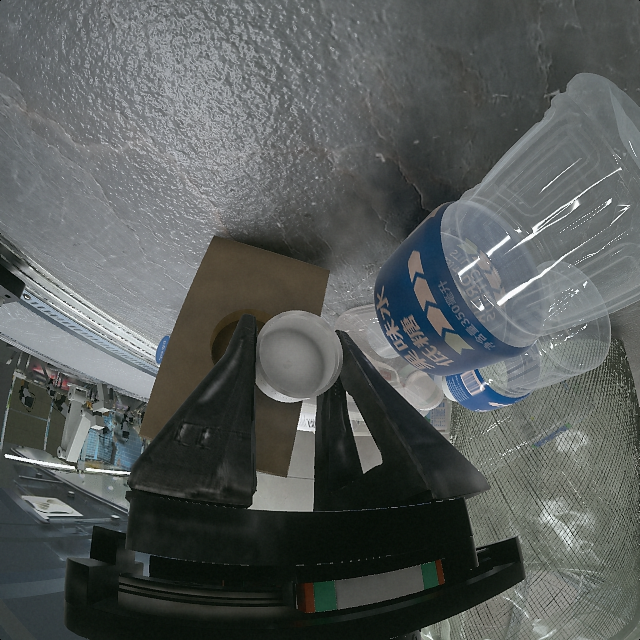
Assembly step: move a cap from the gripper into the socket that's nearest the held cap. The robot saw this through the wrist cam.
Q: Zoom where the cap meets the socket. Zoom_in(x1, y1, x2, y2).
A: zoom_in(130, 250, 410, 530)
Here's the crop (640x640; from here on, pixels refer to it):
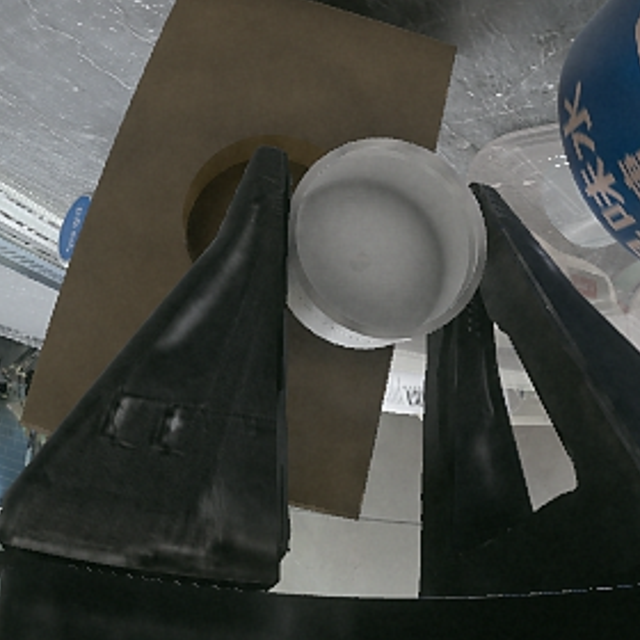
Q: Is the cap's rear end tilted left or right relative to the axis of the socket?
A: Right
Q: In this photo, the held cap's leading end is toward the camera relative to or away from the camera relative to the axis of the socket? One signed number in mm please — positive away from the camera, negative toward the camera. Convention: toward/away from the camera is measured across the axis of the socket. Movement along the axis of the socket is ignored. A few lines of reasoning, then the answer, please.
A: Leading end at [360, 262], socket at [275, 220]
Gap along the axis ≈ 14.4 mm
Pushed straight in, it lands at [347, 281]
Its miss has a component of 28.0 px toward the camera
Scale that way ≈ 5.0 px/mm
Offset = 28.0 / 5.0 = 5.6 mm
Final answer: -5.6
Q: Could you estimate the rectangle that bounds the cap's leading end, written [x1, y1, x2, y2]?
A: [274, 180, 442, 348]
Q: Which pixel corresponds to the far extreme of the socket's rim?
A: [310, 142]
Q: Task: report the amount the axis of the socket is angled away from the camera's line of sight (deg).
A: 18
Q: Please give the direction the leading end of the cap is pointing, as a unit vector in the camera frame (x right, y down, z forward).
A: [-0.31, 0.33, 0.89]
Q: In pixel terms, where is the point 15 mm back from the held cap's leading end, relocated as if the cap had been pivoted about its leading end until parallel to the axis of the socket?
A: [377, 238]
